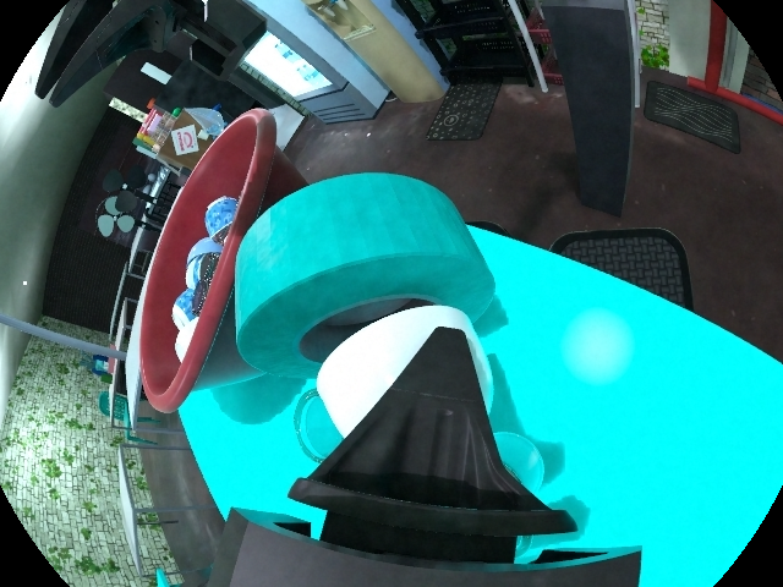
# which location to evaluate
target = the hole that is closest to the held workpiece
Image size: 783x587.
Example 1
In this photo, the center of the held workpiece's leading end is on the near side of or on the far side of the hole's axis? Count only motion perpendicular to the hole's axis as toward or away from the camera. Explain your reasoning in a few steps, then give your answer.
Leading end at (398, 364), hole at (372, 337)
Gap along the axis ≈ 23.7 mm
Pushed straight in, it lands at (385, 322)
Its miss has a component of 10.8 px to the near side
Scale that way ≈ 0.68 px/mm
Offset = 10.8 / 0.68 = 15.9 mm
=> near side

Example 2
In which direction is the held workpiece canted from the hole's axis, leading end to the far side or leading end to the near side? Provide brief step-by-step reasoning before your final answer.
If it were straight, the held workpiece would be seen about 75° from end-on
It's seen about 63° from end-on
Its tail end leans 75 - 63 = 12° to the near side, so its leading end points to the far side
=> far side

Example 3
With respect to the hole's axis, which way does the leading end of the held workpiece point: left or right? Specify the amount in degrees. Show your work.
Leading end at (398, 364)
10 mm back along its center line: (406, 380)
If it were straight, that would be at (403, 383)
The difference has a component of 2.8 px right
At about 2.07 px/mm, that's 2.8 / 2.07 = 1.4 mm
Its tail end leans asin(1.4 / 10) = 8° that way, so its leading end points left
=> left, 8°
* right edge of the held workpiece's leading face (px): (470, 331)
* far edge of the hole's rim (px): (379, 357)
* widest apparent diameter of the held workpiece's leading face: 167 px
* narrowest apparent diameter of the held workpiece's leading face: 79 px
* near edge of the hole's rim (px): (361, 305)
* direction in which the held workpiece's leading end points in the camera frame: [-0.38, -0.67, 0.64]
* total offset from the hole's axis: 18.3 mm
